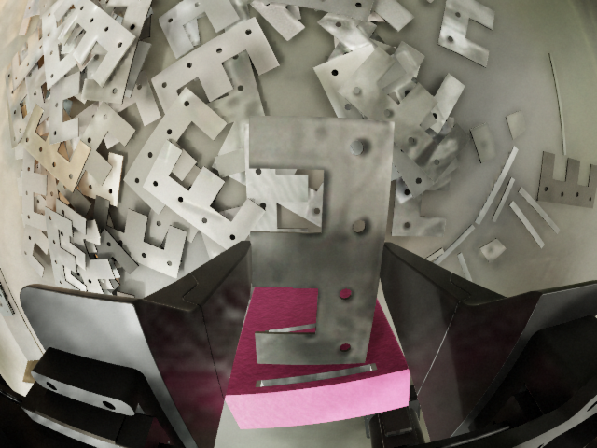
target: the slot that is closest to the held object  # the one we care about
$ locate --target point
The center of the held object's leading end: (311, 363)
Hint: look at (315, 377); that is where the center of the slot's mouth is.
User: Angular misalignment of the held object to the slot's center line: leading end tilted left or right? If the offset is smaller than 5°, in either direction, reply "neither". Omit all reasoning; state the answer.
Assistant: Left
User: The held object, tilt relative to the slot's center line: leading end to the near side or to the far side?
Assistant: Far side
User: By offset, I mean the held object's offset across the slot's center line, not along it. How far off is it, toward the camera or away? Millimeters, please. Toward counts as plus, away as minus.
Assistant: -2 mm
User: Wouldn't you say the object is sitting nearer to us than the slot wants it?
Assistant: No
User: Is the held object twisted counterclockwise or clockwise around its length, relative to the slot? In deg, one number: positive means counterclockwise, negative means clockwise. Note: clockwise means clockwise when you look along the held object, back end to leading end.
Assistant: 1
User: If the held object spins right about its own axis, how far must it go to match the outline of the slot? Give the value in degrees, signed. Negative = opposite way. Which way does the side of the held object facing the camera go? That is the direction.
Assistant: -1
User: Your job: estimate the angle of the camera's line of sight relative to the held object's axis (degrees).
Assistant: 46
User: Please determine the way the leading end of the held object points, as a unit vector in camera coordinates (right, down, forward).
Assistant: [-0.02, 0.96, 0.29]
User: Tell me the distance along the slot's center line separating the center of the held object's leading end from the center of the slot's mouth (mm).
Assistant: 8
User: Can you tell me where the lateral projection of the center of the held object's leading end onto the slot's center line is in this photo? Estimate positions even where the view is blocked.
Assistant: (312, 365)
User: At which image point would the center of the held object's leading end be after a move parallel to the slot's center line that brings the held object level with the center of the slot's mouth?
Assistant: (314, 375)
